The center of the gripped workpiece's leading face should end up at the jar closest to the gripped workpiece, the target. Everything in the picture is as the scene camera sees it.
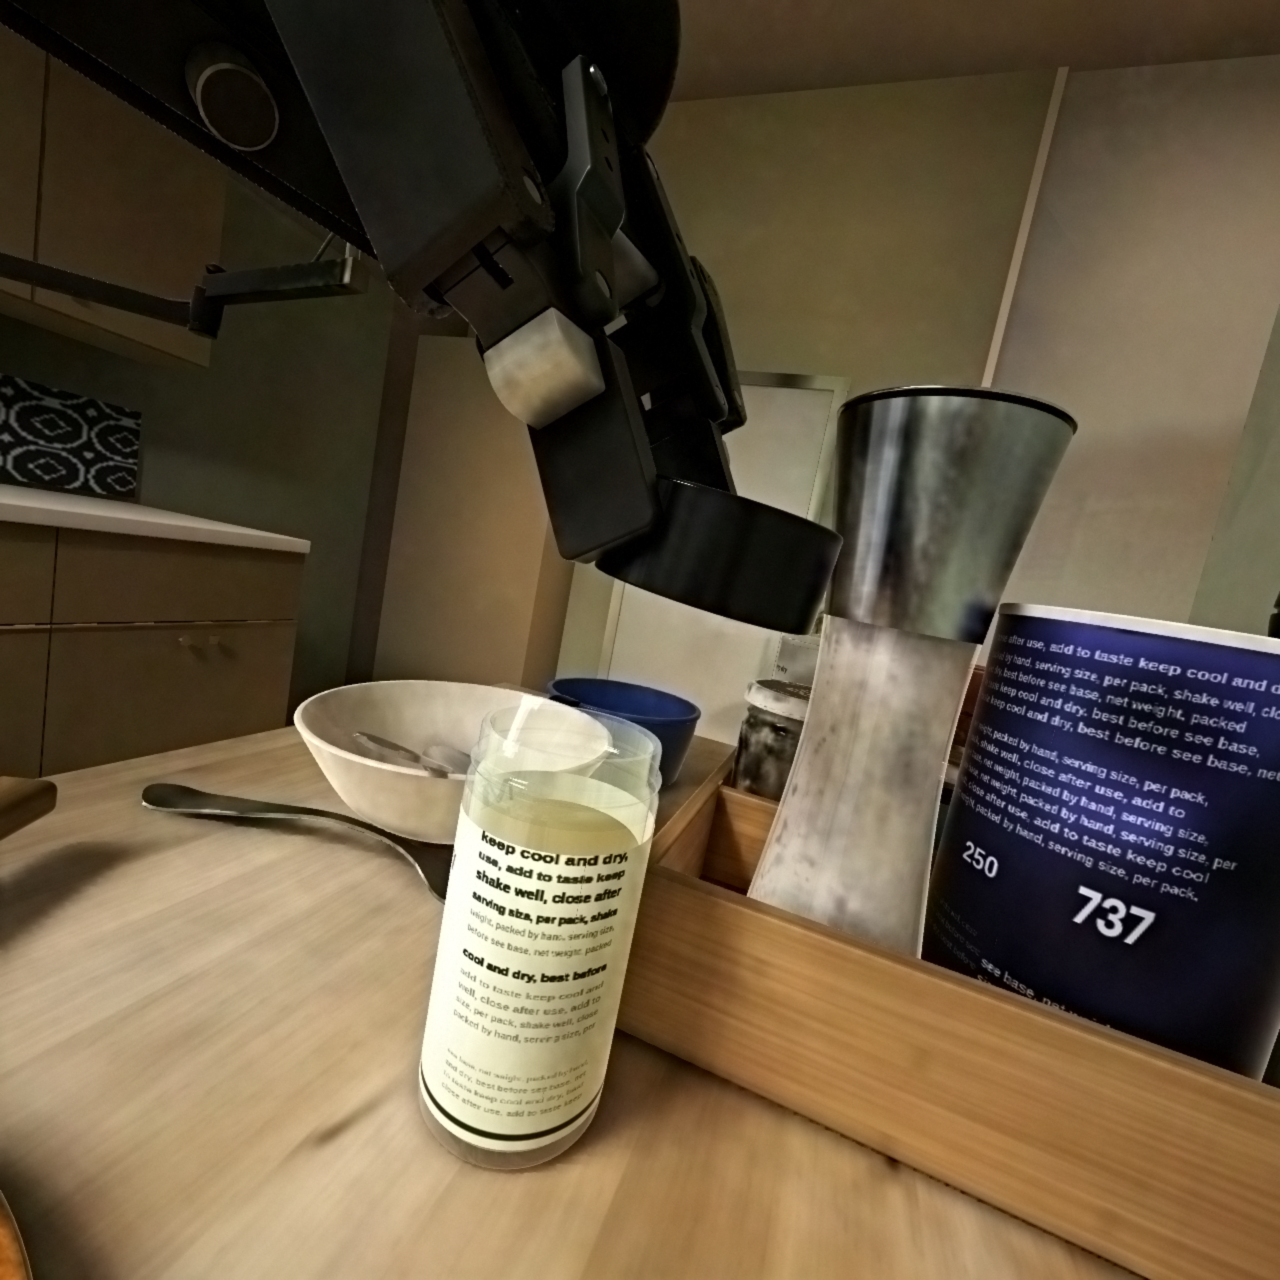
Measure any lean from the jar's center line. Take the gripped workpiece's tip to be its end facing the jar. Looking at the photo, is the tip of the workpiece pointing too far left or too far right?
It's pointing too far left.
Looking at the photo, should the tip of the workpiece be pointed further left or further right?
It should be pointed further right.
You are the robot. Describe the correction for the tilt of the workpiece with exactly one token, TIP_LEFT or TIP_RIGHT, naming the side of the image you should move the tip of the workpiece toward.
TIP_RIGHT
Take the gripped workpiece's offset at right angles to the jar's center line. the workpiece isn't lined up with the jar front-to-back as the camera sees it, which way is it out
forward, toward the camera
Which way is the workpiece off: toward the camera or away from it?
Toward the camera, 9.3 mm.
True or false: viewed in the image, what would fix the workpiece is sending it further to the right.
False
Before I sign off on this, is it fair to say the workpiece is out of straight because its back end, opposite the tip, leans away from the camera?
No
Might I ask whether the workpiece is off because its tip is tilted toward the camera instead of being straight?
No
